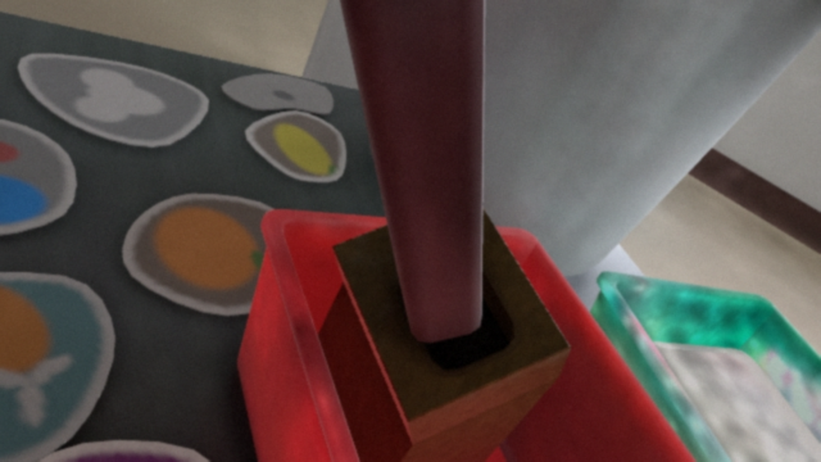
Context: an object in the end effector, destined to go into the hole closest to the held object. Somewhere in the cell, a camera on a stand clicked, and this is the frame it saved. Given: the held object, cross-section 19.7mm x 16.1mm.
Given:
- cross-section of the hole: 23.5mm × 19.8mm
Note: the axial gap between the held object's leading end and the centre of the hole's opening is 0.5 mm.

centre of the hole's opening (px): [458, 313]
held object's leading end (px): [439, 299]
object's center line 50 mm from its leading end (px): [423, 150]
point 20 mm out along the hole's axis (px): [458, 269]
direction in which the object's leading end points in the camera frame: [0.09, 0.57, 0.82]
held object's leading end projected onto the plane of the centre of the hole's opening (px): [439, 300]
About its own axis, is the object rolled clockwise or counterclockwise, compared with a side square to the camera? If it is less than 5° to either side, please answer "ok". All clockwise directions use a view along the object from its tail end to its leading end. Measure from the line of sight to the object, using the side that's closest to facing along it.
counterclockwise
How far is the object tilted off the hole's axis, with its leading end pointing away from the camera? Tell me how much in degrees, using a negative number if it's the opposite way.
-2
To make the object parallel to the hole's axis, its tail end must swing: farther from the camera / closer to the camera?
closer
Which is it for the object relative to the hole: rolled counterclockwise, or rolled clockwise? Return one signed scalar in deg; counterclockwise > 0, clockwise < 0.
-11
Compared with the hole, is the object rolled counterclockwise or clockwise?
clockwise
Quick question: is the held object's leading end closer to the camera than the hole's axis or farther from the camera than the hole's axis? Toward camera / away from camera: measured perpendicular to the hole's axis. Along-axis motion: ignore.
farther
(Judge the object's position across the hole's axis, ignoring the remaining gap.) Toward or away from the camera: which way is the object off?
Away from the camera
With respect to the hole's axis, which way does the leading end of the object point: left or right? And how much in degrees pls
right, 2°
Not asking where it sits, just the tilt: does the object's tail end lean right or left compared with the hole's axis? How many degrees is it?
left, 2°
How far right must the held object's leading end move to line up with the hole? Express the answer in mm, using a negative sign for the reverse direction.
4.1
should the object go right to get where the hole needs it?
yes
